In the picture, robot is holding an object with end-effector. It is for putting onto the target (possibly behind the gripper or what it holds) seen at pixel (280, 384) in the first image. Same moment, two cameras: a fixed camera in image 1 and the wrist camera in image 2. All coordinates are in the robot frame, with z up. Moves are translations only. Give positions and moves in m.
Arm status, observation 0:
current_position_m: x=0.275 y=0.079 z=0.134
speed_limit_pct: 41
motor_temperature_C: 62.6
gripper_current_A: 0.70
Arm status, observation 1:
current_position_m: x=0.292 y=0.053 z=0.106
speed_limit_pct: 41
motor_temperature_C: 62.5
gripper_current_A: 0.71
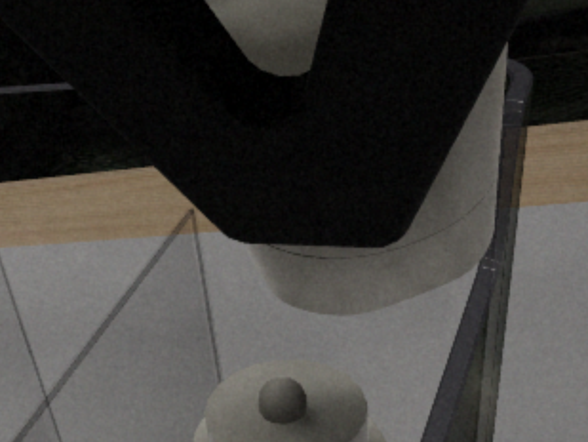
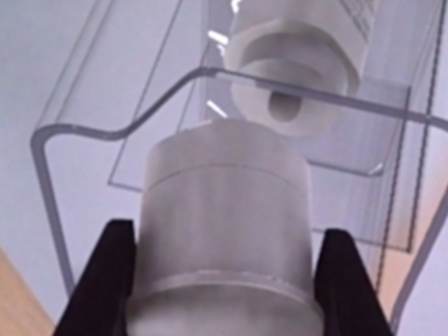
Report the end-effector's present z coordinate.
0.106 m
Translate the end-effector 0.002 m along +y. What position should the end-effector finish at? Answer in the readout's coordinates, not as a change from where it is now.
x=0.292 y=0.055 z=0.106
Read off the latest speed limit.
41%
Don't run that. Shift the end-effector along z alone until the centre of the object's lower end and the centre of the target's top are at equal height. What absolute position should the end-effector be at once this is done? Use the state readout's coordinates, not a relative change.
x=0.292 y=0.053 z=0.087
